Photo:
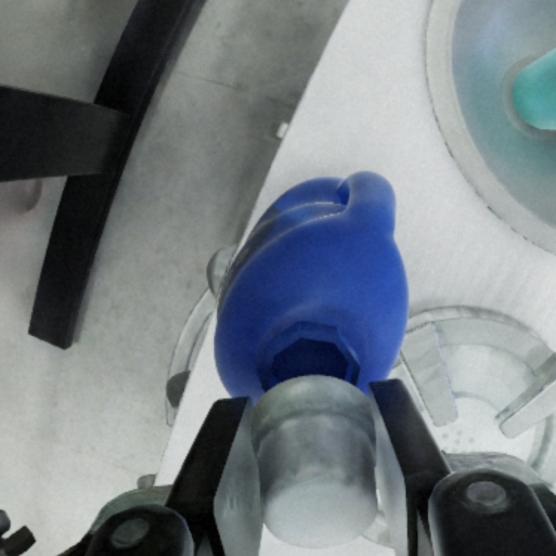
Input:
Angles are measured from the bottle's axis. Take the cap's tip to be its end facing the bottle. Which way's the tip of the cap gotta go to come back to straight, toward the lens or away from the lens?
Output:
Away
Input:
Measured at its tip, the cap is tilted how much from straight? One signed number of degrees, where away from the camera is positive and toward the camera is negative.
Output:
-10°
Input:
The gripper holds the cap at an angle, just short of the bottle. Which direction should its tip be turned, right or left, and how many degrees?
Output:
Right, 2 degrees
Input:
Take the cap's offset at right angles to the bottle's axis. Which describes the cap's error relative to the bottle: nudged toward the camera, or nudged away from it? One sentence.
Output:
It's nudged away from the camera.
